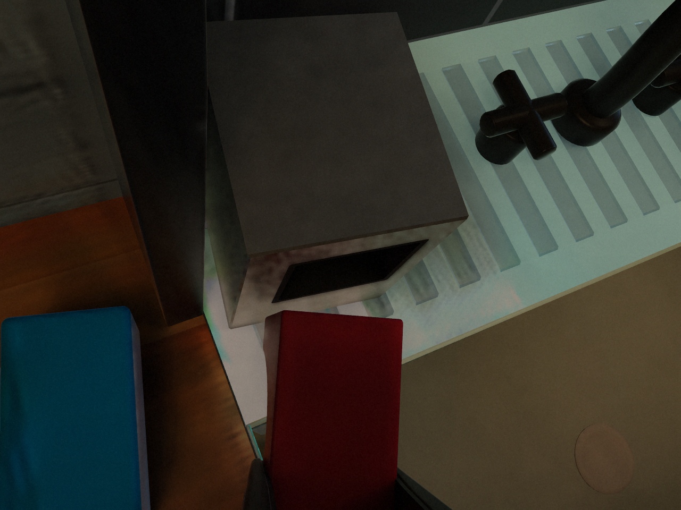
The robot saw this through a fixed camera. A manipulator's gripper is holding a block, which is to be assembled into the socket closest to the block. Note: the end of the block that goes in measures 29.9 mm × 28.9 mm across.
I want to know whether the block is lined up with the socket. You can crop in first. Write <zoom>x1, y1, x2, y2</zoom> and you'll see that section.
<zoom>140, 120, 530, 510</zoom>
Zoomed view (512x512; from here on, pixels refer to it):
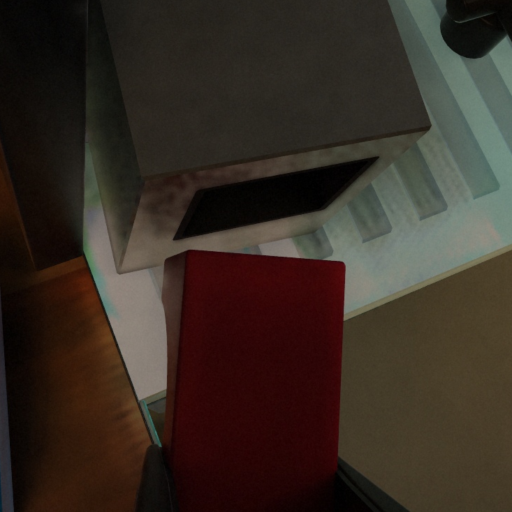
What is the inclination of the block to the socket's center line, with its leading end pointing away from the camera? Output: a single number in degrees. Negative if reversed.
-5
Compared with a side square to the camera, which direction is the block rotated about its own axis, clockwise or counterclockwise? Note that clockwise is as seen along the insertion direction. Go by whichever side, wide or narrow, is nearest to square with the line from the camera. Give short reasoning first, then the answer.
Across its leading end, its midline runs from [174, 253] to [321, 264]
Square to the camera, that would run from [173, 254] to [325, 263]
So it's rolled about 14° clockwise
Final answer: Clockwise
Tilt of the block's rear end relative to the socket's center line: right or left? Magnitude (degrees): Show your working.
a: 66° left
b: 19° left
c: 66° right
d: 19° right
Leading end at [249, 259]
30 mm back along its center line: [239, 416]
If it were straight, that would be at [290, 412]
The difference has a component of 50.8 px left
At about 5.31 px/mm, that's 50.8 / 5.31 = 9.6 mm
Its rear end leans asin(9.6 / 30) = 19° that way, so its leading end points right
Final answer: b
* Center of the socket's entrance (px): [269, 201]
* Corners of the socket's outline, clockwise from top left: [204, 191], [369, 160], [319, 209], [181, 237]
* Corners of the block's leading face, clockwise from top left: [164, 257], [186, 248], [347, 261], [299, 267]
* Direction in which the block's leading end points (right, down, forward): [0.06, -0.98, 0.18]
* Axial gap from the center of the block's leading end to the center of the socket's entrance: 10.0 mm
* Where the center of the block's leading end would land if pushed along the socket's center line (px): [236, 211]
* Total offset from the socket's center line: 7.0 mm
